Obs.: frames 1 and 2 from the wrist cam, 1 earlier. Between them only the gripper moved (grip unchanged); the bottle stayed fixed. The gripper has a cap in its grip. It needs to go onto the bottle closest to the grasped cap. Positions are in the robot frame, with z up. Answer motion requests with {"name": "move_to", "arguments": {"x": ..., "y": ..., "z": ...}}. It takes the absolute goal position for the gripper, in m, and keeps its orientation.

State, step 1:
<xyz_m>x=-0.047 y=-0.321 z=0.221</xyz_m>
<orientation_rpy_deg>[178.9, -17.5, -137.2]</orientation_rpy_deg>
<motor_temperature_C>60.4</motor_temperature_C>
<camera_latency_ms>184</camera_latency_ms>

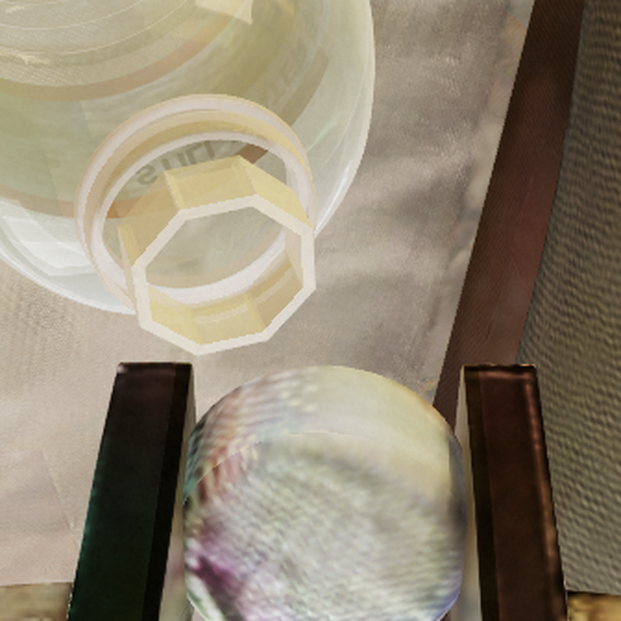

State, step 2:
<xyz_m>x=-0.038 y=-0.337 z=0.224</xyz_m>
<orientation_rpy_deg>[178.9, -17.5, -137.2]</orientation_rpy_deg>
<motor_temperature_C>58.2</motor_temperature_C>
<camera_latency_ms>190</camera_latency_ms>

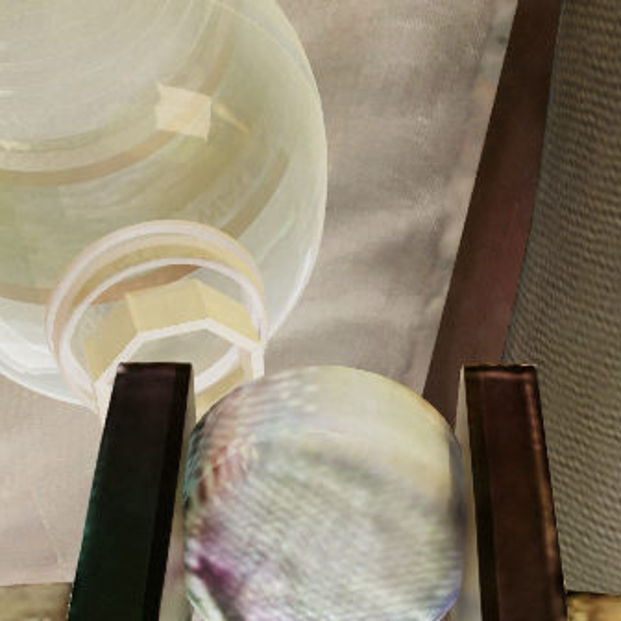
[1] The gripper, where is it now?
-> x=-0.038 y=-0.337 z=0.224
